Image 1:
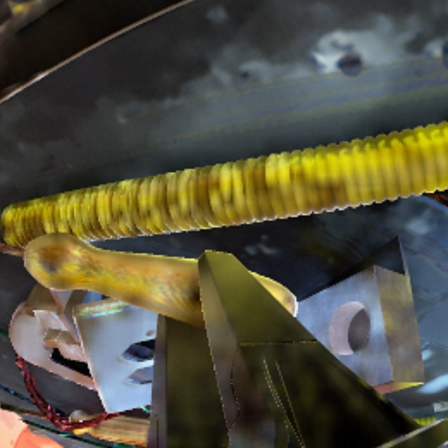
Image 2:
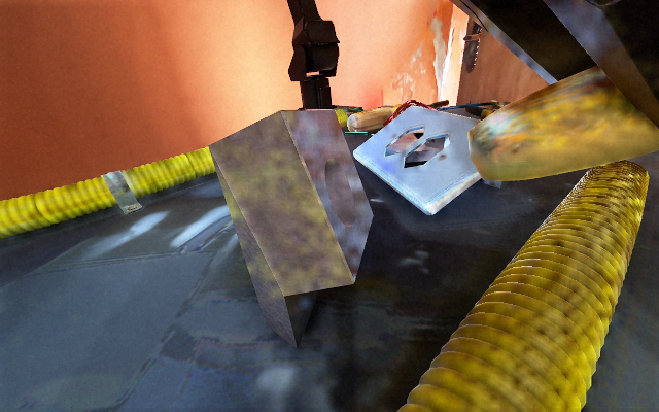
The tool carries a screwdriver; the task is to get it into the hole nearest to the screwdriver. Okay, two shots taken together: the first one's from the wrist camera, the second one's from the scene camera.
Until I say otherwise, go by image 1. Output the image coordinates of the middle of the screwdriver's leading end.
(287, 310)
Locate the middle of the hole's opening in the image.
(348, 328)
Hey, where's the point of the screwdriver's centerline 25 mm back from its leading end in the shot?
(227, 299)
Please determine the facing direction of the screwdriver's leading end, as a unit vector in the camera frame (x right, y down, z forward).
[0.81, 0.22, 0.55]
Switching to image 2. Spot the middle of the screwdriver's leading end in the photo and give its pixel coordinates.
(470, 157)
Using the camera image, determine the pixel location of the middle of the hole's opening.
(341, 192)
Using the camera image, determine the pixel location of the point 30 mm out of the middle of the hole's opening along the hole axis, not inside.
(444, 159)
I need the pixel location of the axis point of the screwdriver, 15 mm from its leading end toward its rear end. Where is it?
(542, 134)
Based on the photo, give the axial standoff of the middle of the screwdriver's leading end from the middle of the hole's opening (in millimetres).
35.4
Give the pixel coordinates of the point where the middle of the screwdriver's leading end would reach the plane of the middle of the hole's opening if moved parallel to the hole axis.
(339, 198)
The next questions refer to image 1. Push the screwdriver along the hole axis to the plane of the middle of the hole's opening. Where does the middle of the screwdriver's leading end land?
(354, 323)
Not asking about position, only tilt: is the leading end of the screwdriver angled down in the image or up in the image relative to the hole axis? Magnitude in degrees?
0.6 degrees up
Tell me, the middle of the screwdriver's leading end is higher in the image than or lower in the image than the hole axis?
higher
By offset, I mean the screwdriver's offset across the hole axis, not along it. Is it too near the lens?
Yes
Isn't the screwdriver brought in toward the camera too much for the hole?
Yes
